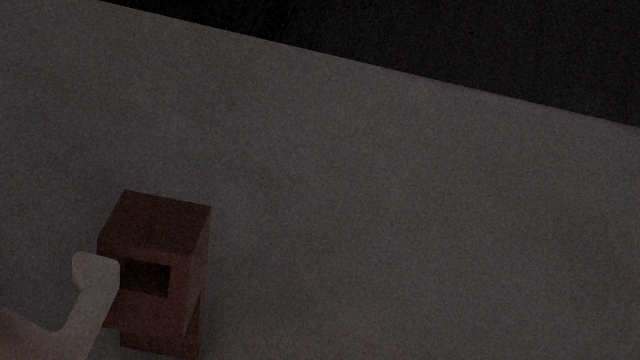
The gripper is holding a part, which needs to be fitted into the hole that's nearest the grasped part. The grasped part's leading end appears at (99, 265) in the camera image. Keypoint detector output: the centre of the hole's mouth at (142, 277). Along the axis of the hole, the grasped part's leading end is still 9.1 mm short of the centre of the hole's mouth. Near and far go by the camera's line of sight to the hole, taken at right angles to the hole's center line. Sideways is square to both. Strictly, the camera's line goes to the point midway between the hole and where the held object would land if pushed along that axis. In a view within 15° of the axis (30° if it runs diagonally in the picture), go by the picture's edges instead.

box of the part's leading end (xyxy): [77, 249, 121, 281]
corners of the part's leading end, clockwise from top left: (77, 249), (121, 261), (121, 281), (77, 269)
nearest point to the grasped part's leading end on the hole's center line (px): (133, 295)
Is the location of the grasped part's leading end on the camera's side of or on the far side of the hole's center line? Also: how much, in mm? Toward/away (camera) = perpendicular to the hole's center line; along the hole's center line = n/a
camera's side, 4.5 mm
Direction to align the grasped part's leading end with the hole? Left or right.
right
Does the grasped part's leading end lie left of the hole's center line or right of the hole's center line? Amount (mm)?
left, 11.7 mm
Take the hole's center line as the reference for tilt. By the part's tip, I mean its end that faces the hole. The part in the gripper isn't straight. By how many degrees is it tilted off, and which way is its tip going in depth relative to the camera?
16°, tip toward the camera
